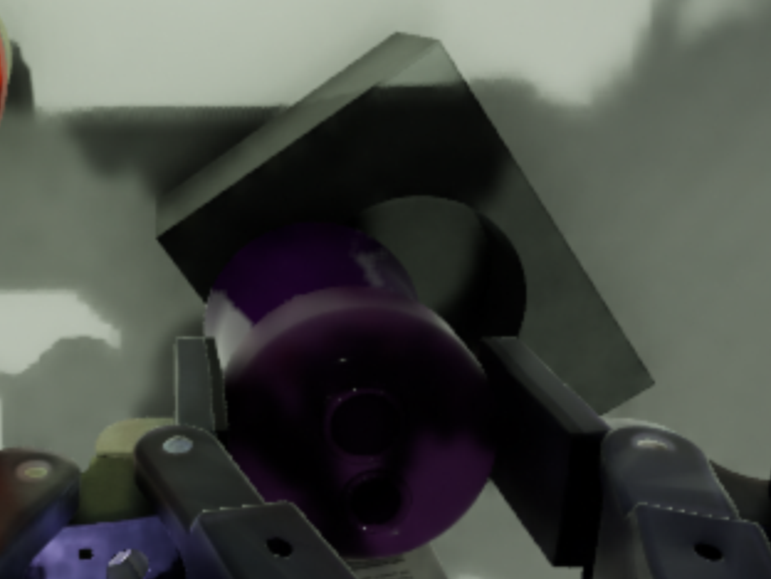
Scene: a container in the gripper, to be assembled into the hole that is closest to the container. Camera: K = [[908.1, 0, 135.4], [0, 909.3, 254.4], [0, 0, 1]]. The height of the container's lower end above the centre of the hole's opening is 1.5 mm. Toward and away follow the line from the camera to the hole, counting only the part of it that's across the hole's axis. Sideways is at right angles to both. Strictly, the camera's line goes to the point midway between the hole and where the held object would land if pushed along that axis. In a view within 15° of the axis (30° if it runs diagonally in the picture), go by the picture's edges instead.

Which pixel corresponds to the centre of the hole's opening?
(411, 306)
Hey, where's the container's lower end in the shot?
(309, 323)
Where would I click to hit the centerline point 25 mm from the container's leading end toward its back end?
(329, 369)
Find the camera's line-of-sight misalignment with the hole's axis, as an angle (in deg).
24.7
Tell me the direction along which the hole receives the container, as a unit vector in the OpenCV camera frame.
[0.03, -0.28, 0.96]
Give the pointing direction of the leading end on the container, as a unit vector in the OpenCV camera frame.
[0.03, -0.28, 0.96]
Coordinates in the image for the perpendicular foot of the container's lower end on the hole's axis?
(413, 308)
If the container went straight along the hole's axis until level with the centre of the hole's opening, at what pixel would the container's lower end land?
(308, 320)
